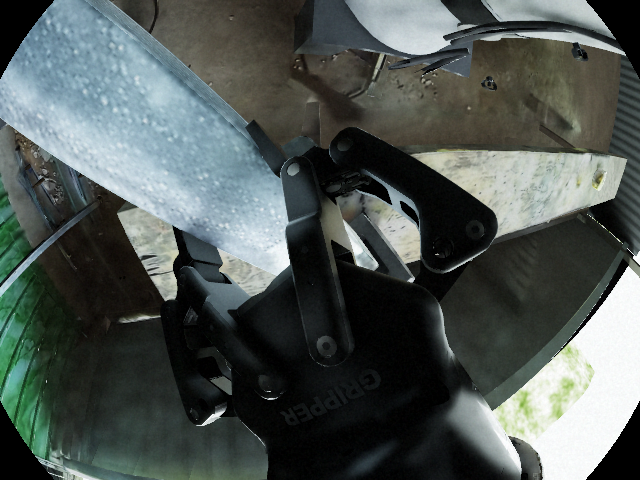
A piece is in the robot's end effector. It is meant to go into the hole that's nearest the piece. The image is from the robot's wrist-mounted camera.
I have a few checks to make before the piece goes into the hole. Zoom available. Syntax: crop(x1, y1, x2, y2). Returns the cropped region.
crop(70, 50, 430, 410)
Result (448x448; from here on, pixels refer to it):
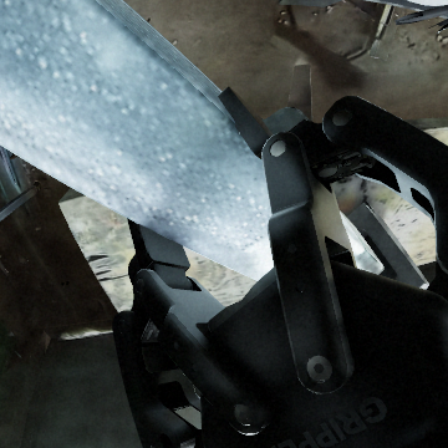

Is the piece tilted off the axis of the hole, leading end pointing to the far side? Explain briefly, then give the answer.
Leading end at x=340, y=266
50 mm back along its center line: x=307, y=241
If it were straight, that would be at x=306, y=252
The difference has a component of 4.3 px to the far side
At about 1.32 px/mm, that's 4.3 / 1.32 = 3.3 mm
Its tail end leans asin(3.3 / 50) = 4° that way, so its leading end points to the near side
So: No

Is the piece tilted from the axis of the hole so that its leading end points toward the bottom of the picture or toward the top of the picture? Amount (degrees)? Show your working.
Leading end at x=340, y=266
50 mm back along its center line: x=307, y=241
If it were straight, that would be at x=306, y=252
The difference has a component of 10.7 px toward the top of the picture
At about 1.59 px/mm, that's 10.7 / 1.59 = 6.7 mm
Its tail end leans asin(6.7 / 50) = 8° that way, so its leading end points toward the bottom of the picture
So: Down, 8°

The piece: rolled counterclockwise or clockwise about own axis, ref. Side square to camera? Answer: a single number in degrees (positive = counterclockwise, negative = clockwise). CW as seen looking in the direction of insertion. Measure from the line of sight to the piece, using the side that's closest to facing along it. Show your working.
Across its leading end, its midline runs from x=313, y=286 to x=368, y=244
Square to the camera, that would run from x=320, y=294 to x=360, y=237
So it's rolled about 19° clockwise
So: -19

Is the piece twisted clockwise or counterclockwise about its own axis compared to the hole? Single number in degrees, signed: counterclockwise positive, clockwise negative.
1
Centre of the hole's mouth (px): x=354, y=271
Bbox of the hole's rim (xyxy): [316, 228, 398, 316]

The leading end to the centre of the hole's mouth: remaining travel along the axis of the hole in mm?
Hard to tell from this far: about 23 to 50 mm. A closer look would settle it.
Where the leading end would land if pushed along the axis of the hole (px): x=354, y=271
